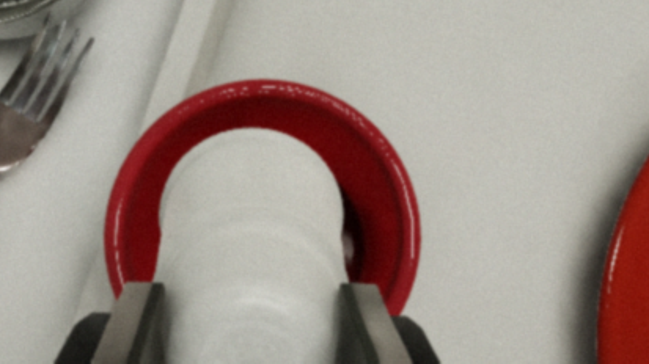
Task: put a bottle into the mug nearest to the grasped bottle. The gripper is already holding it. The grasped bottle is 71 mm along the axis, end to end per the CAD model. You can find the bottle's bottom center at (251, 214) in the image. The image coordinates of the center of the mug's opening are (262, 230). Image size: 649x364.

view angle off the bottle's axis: 21°
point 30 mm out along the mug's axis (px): (264, 221)
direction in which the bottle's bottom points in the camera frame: [-0.04, -0.27, 0.96]
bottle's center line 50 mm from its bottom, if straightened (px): (253, 190)
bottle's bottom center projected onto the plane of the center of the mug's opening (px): (250, 224)

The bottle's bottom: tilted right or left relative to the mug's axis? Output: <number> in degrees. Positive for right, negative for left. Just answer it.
0

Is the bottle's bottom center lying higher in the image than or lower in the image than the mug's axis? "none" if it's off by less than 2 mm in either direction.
none

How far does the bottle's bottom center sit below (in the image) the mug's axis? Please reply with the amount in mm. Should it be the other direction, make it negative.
-1.6

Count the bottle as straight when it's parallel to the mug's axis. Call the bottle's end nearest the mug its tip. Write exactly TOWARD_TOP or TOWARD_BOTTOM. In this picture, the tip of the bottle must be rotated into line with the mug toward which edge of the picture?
TOWARD_BOTTOM

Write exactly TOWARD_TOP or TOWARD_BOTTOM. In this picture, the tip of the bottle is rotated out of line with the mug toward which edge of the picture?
TOWARD_TOP

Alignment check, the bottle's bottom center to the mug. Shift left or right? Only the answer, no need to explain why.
right
